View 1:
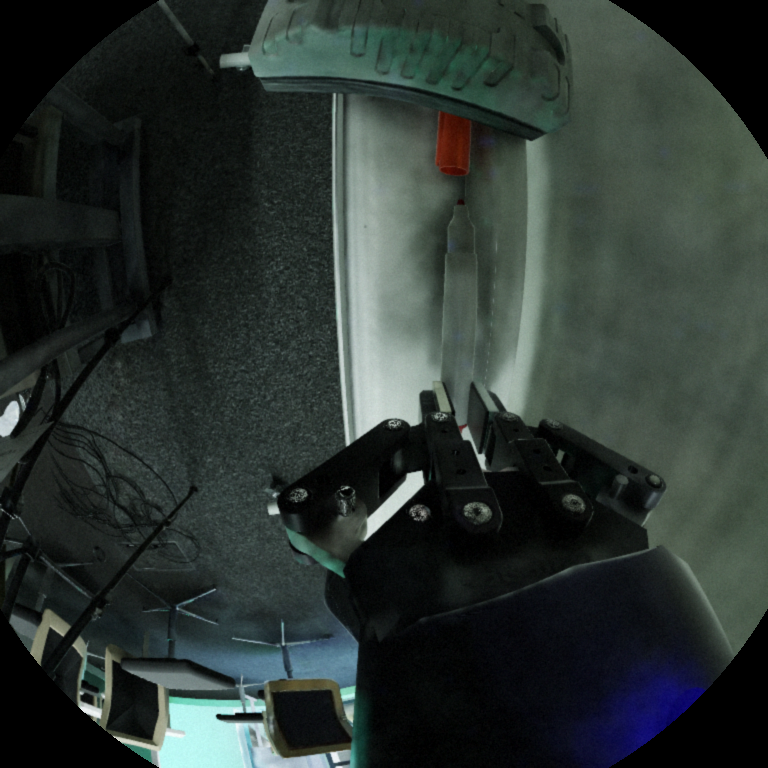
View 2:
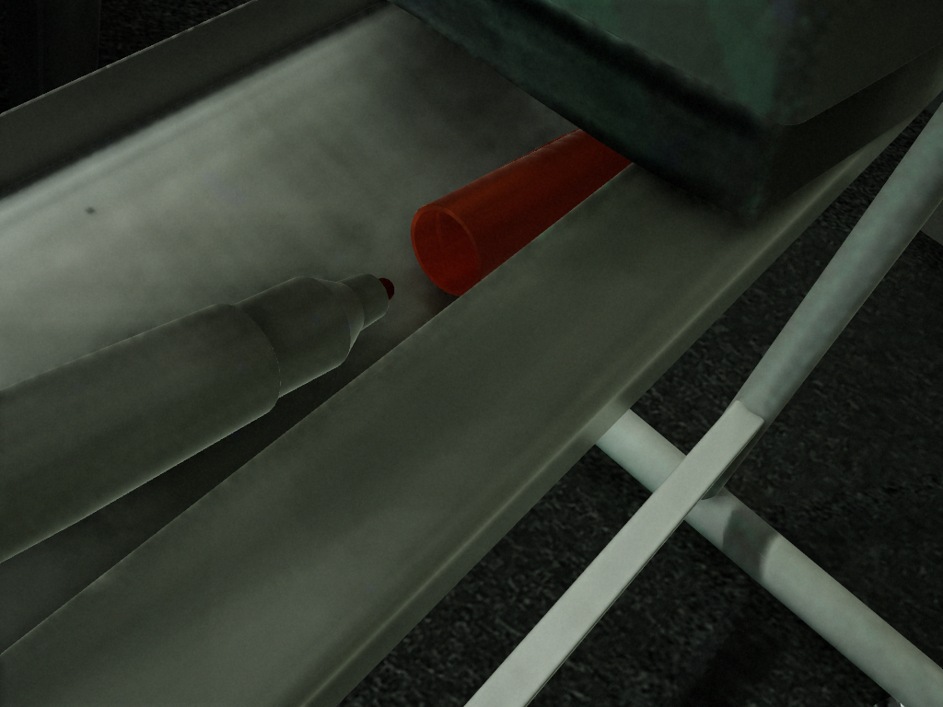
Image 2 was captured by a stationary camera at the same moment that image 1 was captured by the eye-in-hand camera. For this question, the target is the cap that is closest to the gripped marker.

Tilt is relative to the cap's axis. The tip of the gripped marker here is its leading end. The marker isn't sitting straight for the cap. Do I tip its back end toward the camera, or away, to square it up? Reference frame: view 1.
Away

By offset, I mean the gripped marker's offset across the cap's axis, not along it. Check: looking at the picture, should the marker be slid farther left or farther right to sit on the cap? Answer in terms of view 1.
Farther left

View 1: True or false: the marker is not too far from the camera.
True

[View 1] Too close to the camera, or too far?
Too close.

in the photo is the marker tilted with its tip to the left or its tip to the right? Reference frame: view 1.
left
